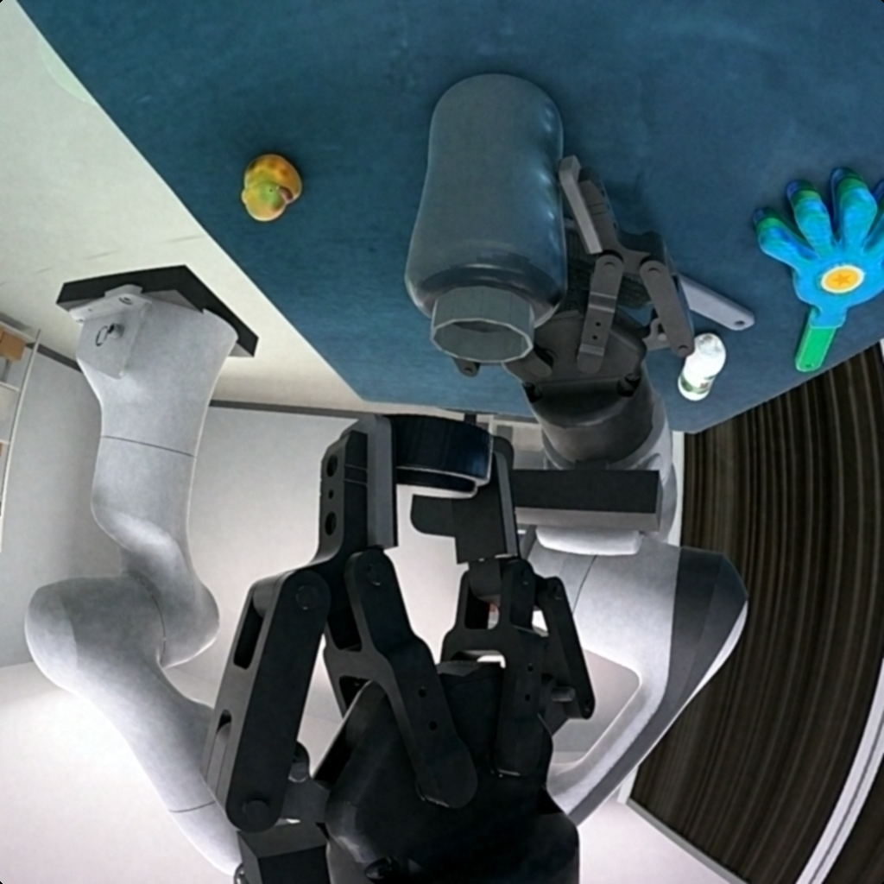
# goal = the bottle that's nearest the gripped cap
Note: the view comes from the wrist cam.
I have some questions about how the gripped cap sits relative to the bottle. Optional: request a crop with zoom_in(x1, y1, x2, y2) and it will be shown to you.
zoom_in(230, 260, 570, 600)
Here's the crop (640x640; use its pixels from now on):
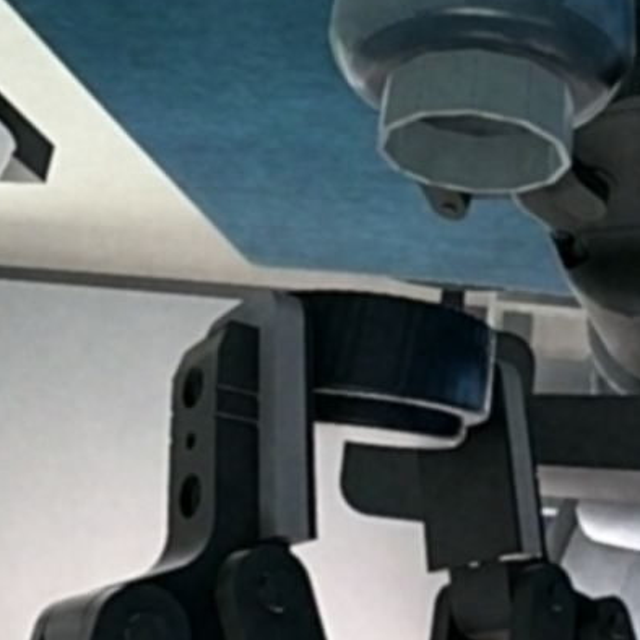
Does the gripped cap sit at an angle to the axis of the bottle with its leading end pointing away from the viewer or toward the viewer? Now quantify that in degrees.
1° away
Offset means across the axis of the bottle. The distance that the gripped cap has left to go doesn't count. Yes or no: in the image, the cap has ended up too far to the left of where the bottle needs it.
Yes
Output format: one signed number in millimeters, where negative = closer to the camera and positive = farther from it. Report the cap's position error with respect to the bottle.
2
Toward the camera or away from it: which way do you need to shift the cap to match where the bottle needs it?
Toward
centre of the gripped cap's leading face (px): (376, 320)
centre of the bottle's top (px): (472, 155)
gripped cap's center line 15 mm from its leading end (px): (364, 405)
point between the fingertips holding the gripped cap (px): (370, 375)
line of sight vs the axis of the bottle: 66°
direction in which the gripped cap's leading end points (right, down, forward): [0.12, -0.97, 0.20]
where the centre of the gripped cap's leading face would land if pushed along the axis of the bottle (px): (398, 151)
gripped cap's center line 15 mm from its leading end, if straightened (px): (365, 406)
